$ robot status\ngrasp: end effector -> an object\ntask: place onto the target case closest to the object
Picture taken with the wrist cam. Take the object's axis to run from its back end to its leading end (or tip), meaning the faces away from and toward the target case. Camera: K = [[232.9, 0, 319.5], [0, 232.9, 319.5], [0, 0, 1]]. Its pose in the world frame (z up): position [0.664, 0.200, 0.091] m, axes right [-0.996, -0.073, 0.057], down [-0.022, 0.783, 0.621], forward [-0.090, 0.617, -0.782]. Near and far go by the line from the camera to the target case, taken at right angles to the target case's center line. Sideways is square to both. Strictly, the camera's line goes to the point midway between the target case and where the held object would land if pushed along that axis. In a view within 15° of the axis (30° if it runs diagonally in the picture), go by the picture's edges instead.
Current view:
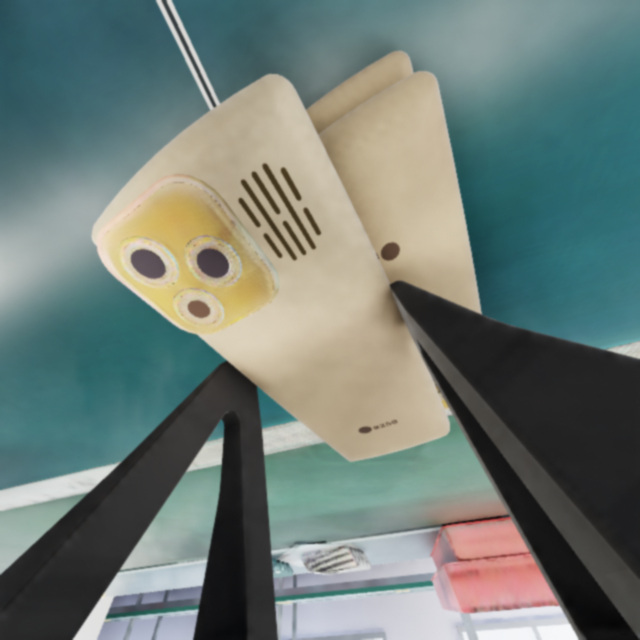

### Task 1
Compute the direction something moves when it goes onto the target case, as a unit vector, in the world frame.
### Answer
[0.00, 0.00, -1.00]
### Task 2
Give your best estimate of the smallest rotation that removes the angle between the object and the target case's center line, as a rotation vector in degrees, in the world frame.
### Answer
[-1, -1, 0]
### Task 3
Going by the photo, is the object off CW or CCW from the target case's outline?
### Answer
It's off 2° CW.
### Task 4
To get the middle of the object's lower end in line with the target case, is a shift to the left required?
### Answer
No
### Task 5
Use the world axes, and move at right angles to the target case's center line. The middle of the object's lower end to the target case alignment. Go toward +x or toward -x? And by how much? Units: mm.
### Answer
30.6 mm -x
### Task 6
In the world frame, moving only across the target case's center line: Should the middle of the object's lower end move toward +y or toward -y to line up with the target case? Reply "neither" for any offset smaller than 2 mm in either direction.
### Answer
-y
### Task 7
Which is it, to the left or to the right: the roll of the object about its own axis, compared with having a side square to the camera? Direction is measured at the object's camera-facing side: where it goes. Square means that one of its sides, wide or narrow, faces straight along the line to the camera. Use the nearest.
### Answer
Left
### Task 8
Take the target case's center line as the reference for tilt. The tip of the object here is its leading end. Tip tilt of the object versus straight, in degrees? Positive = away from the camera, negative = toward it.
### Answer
+2°
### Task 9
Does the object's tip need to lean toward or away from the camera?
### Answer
It needs to lean toward the camera.
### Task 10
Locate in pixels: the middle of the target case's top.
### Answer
(411, 334)
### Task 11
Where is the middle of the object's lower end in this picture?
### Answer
(332, 358)
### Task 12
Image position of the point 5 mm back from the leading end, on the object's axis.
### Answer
(333, 369)
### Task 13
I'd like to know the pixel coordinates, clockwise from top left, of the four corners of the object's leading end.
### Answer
(82, 225), (285, 42), (451, 421), (346, 451)
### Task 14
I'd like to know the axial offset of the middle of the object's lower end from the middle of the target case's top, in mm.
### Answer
8.0
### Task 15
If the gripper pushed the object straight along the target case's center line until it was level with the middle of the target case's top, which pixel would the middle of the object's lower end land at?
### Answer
(330, 342)
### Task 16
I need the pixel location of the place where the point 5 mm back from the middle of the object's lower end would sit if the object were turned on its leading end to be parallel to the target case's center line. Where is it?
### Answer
(333, 369)
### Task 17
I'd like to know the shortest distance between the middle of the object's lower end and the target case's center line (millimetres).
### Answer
30.9
